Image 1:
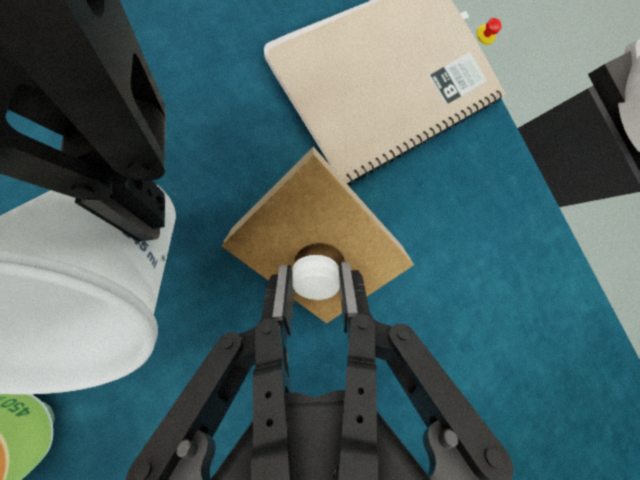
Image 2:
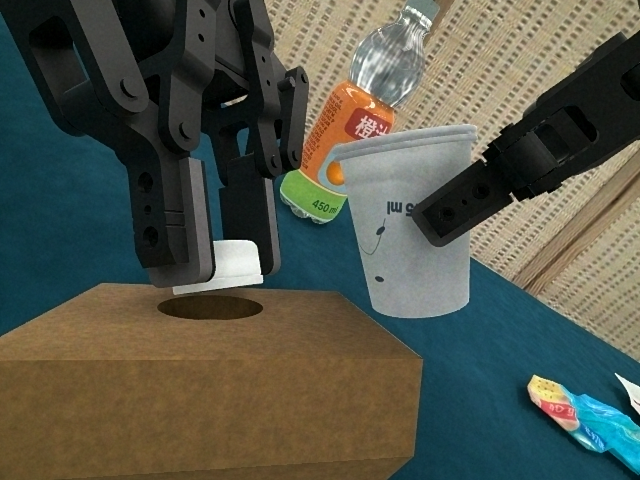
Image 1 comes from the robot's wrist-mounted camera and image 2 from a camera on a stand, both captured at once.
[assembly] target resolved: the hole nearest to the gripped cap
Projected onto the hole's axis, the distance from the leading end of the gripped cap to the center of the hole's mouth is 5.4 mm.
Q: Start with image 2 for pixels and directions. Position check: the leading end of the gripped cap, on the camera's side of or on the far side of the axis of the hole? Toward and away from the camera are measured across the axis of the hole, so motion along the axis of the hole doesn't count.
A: Far side
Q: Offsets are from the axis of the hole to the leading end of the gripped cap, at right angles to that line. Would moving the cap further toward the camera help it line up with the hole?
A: Yes
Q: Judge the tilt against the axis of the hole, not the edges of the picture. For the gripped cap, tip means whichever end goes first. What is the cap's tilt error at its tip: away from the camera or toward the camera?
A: The tip is off by 11.2° toward the camera.
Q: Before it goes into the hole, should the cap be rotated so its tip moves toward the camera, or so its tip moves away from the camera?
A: It should be rotated so its tip moves away from the camera.
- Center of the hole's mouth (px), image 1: [319, 265]
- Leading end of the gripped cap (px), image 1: [315, 269]
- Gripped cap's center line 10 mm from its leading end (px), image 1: [315, 281]
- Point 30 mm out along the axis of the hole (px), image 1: [320, 295]
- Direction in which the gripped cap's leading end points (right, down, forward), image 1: [-0.02, -0.71, 0.71]
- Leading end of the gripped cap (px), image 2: [220, 290]
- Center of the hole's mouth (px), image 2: [212, 306]
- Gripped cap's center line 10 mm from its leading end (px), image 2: [216, 262]
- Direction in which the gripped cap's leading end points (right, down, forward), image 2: [0.14, 0.99, -0.09]
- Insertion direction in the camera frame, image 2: [-0.08, 1.00, 0.06]
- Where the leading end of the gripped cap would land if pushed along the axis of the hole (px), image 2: [219, 305]
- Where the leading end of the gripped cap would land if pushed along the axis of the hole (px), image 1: [315, 264]
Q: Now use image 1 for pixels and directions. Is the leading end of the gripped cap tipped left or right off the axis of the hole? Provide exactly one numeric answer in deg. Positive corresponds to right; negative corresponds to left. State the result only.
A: +1.1
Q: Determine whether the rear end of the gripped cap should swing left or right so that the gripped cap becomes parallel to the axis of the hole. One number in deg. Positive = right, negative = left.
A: +1.1
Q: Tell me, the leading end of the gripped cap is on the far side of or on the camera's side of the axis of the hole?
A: Camera's side
